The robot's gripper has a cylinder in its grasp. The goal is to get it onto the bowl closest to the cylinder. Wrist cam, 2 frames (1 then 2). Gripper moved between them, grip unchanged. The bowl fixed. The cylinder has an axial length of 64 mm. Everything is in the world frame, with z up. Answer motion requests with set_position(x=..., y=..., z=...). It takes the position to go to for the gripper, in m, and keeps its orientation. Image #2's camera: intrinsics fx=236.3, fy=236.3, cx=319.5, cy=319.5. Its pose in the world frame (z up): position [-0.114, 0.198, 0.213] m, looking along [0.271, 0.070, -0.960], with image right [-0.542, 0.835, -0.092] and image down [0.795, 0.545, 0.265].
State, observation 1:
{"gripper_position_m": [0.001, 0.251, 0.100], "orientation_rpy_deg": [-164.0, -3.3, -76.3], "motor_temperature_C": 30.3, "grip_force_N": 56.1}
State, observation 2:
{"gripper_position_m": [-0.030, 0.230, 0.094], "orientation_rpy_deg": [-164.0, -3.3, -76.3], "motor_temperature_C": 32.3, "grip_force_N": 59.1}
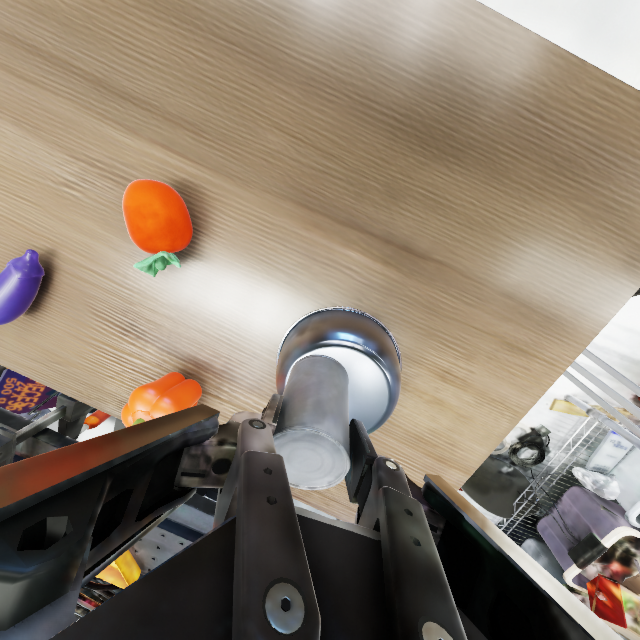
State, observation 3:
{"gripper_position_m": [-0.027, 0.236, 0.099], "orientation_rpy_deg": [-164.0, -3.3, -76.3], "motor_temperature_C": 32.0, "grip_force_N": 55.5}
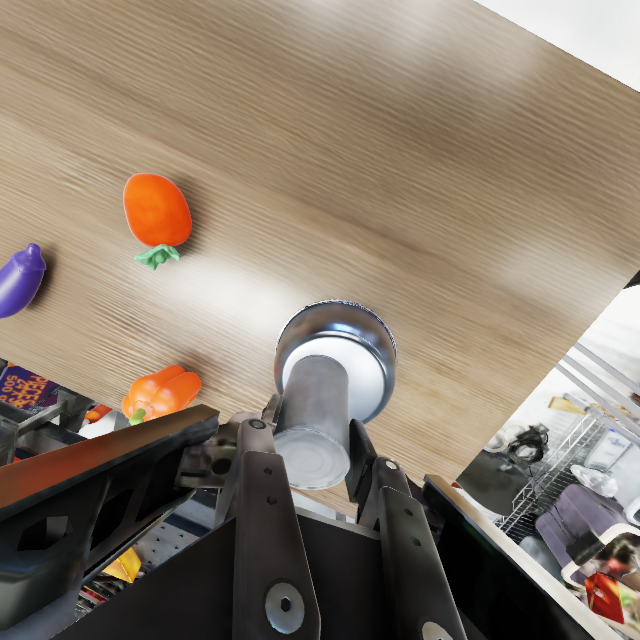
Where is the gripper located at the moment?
[-0.027, 0.236, 0.099]
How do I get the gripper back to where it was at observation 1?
set_position(x=0.001, y=0.251, z=0.100)
